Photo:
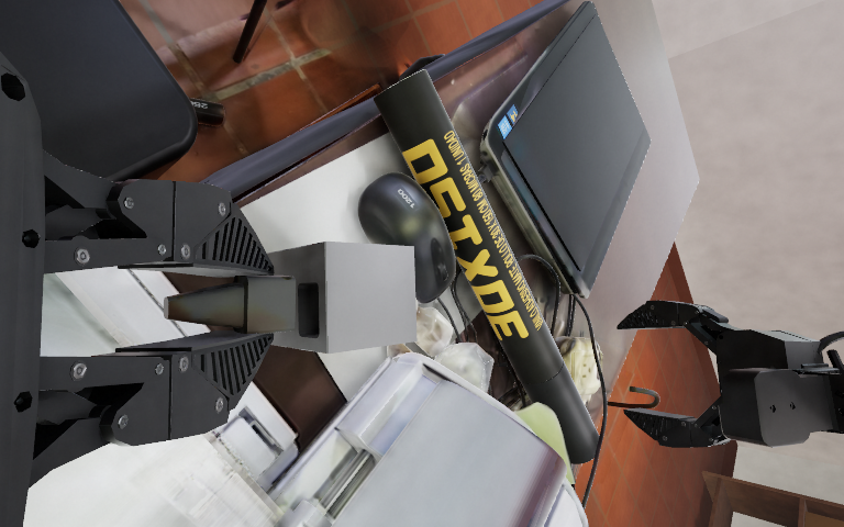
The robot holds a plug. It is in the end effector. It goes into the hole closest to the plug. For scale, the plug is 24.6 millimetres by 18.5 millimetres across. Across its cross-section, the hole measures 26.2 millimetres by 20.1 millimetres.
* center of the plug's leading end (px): [286, 302]
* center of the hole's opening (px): [308, 310]
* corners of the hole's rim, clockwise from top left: [297, 283], [318, 281], [319, 338], [298, 336]
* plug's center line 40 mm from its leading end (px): [191, 307]
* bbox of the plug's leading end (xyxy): [278, 274, 296, 331]
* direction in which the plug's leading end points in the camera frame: [0.75, 0.01, 0.66]
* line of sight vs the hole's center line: 62°
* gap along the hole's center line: 1.1 cm
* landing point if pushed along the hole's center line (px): [308, 301]
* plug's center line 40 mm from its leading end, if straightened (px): [192, 306]
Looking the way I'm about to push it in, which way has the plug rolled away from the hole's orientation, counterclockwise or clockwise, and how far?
Clockwise, 5°.
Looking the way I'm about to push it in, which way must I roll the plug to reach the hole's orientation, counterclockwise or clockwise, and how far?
Counterclockwise, 5°.
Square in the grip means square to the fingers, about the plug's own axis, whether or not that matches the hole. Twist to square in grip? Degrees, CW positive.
-5°
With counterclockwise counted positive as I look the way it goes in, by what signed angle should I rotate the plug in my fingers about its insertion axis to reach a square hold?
5°
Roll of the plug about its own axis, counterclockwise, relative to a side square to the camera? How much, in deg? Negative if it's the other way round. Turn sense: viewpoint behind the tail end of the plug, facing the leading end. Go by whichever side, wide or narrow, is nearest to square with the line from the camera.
-6
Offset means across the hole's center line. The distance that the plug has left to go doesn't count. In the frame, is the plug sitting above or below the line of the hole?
Above
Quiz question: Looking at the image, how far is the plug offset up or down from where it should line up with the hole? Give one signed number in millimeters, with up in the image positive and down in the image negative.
+4 mm
